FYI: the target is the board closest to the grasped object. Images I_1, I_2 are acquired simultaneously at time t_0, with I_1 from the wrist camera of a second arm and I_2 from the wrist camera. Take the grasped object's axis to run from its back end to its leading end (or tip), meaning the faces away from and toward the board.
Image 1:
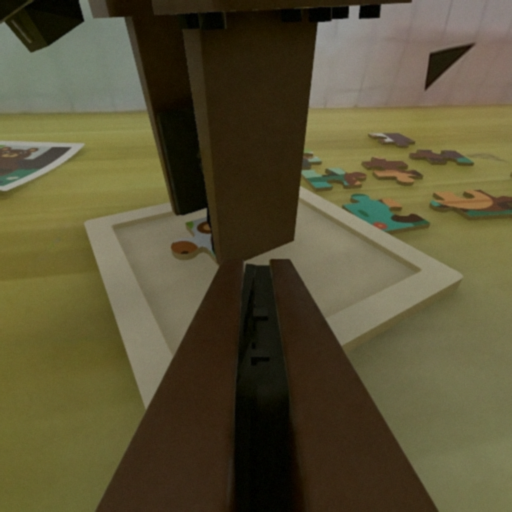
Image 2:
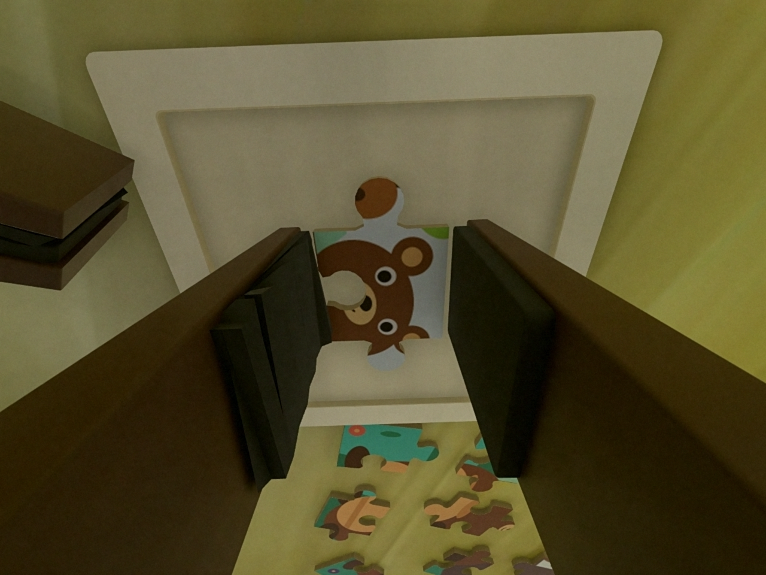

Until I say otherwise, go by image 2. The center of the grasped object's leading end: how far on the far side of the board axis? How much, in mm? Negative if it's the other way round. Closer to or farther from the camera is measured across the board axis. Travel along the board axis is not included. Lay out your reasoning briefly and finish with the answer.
Image 2: leading end at (383, 285), board at (382, 289)
Image 1: leading end at (237, 234), board at (252, 250)
Let g be the gap along the axis, d the offset away from image 2's camera, and s the offset to the right in image 2
s ≈ 0.3 mm
In image 2 it looks -1.0 mm out along the axis: 0.5 g + 0.87 d = -1.0
In image 1 it looks 5.8 mm out along the axis: 0.83 g + 0.28 d + 0.48 s = 5.8
Solving: g = 8.9 mm, d = -6.3 mm
Answer: -6.3

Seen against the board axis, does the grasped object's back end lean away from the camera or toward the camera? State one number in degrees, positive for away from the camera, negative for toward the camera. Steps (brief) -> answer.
If it were straight, the grasped object would be seen about 29° from end-on
It's seen about 27° from end-on
Its back end leans 29 - 27 = 2° toward the camera, so its leading end points away from the camera
Answer: -2

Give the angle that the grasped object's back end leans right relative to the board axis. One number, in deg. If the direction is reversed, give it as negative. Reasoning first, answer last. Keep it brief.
Leading end at (383, 285)
10 mm back along its center line: (383, 306)
If it were straight, that would be at (383, 307)
The difference has a component of 0.6 px left
At about 4.69 px/mm, that's 0.6 / 4.69 = 0.1 mm
Its back end leans asin(0.1 / 10) = 1° that way, so its leading end points right
Answer: -1
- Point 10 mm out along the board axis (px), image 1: (252, 228)
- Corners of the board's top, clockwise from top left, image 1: (112, 230), (280, 190), (421, 275), (187, 391)
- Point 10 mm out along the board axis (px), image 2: (382, 309)
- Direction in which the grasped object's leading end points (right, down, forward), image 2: [0.00, -0.46, 0.89]
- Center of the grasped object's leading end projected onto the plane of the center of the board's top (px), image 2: (382, 268)
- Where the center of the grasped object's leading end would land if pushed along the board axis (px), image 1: (237, 254)

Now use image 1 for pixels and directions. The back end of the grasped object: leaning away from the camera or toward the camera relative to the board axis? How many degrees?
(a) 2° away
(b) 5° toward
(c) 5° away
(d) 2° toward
d

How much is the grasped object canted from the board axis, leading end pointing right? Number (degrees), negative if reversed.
1

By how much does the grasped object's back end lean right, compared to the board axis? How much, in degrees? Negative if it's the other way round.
-1
